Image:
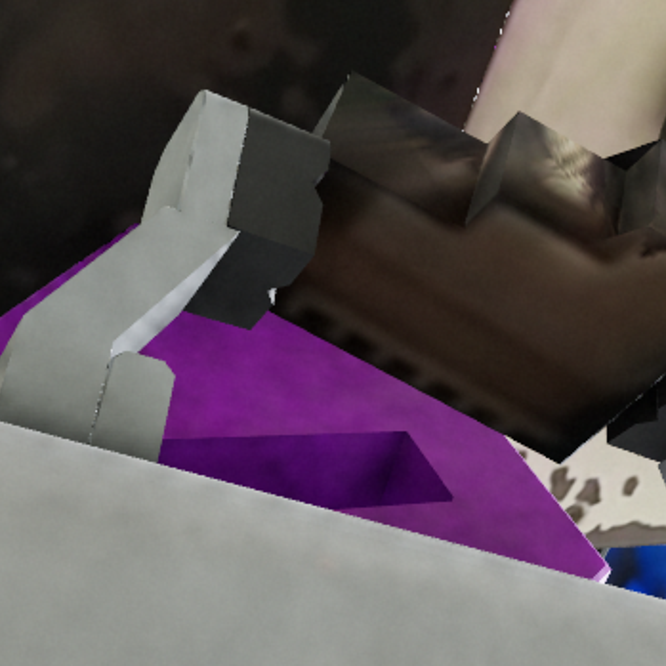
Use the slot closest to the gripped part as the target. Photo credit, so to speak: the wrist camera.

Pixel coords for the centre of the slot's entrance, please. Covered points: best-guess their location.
[278, 472]
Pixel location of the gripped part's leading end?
[411, 339]
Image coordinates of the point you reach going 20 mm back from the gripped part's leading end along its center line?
[490, 246]
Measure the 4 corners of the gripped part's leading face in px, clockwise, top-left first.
[262, 209], [574, 381], [561, 470], [223, 292]
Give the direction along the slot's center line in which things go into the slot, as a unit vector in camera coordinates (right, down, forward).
[-0.33, 0.87, 0.38]
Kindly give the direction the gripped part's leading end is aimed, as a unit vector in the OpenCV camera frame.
[-0.52, 0.60, 0.61]
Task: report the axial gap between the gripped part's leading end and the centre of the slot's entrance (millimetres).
29
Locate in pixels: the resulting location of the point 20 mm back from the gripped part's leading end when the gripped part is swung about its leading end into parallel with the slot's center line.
[460, 203]
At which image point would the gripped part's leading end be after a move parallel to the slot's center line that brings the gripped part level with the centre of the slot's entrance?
[348, 517]
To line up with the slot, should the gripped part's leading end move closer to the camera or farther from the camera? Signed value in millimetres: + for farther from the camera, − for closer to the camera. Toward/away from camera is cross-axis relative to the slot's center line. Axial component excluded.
+5
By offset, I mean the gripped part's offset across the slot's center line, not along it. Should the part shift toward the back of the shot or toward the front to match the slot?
Toward the back
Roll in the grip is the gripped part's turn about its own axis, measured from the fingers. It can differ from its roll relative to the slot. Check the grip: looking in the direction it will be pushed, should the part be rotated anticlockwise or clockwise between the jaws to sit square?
It should be rotated anticlockwise between the jaws.
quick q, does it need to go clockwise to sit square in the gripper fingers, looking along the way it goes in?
no
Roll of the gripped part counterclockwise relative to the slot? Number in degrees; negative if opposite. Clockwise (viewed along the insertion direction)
-31
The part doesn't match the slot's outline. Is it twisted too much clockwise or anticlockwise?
clockwise
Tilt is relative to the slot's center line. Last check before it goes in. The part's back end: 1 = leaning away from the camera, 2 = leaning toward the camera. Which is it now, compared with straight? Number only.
2
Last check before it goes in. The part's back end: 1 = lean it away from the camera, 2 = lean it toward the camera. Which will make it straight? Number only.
1
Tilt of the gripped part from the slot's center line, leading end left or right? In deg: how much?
14° left
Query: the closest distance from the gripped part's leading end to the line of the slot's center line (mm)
12
